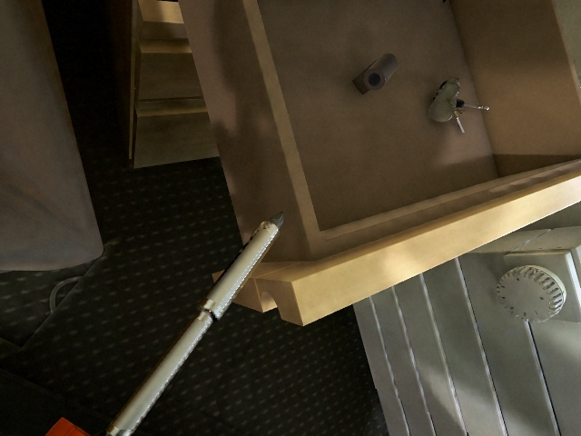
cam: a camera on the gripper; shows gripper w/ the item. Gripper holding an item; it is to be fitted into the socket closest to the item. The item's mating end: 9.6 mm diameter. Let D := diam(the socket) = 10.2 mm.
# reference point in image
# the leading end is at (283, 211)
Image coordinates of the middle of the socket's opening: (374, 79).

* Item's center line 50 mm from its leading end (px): (222, 292)
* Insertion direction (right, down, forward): [0.49, -0.64, 0.59]
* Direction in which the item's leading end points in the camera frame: [0.44, -0.62, 0.65]
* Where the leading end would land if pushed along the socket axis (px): (387, 79)
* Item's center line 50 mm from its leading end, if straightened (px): (218, 294)
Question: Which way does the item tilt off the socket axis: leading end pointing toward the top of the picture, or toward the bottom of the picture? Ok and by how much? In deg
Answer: Down, 3 deg
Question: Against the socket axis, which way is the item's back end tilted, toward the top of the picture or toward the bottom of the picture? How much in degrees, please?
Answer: Up, 3 deg
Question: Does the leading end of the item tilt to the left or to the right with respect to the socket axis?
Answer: Left
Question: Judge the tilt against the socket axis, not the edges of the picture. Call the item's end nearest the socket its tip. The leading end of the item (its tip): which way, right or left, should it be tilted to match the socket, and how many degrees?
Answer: Right, 3°
